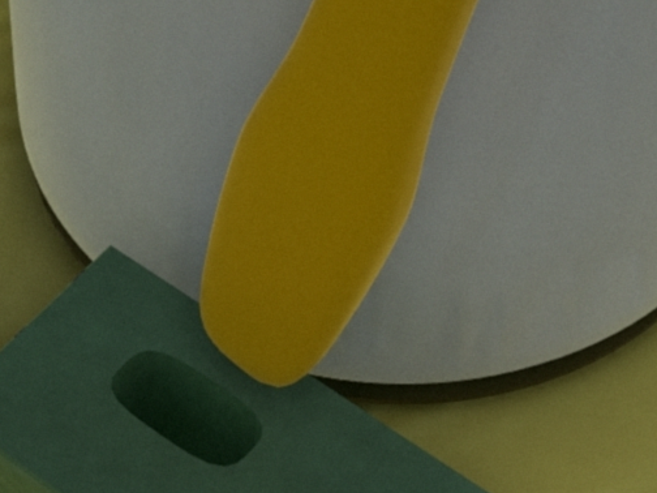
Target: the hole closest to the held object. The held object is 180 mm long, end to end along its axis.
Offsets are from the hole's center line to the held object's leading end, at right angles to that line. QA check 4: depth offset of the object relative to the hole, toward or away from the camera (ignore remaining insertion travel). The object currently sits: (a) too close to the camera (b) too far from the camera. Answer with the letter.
b

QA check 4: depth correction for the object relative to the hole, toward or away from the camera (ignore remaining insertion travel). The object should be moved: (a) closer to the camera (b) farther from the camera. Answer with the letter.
a

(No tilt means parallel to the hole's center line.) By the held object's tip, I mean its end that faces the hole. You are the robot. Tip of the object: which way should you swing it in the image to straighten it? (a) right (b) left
a

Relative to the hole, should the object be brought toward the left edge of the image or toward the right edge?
It should be brought toward the left edge.

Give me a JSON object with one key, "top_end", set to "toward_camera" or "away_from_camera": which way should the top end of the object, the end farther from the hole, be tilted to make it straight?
{"top_end": "away_from_camera"}

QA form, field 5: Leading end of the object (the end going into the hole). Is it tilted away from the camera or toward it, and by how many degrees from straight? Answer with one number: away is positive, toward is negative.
7°

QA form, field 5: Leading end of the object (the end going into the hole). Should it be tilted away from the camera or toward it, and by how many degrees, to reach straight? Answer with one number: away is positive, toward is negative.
-7°
